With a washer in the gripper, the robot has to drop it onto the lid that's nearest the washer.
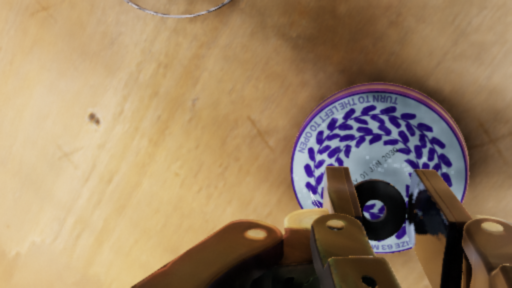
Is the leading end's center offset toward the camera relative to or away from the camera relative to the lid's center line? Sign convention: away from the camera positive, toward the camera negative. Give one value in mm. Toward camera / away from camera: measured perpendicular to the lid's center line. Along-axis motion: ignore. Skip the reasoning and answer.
-0.4
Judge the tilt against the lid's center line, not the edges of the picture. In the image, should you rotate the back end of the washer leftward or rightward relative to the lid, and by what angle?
Leftward, 11.1°
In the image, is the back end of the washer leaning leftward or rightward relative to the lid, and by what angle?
Rightward, 11.1°
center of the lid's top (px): [375, 173]
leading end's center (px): [373, 208]
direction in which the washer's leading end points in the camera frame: [0.05, -0.17, 0.98]
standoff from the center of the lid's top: 34.5 mm
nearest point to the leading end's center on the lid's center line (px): [370, 209]
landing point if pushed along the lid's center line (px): [377, 172]
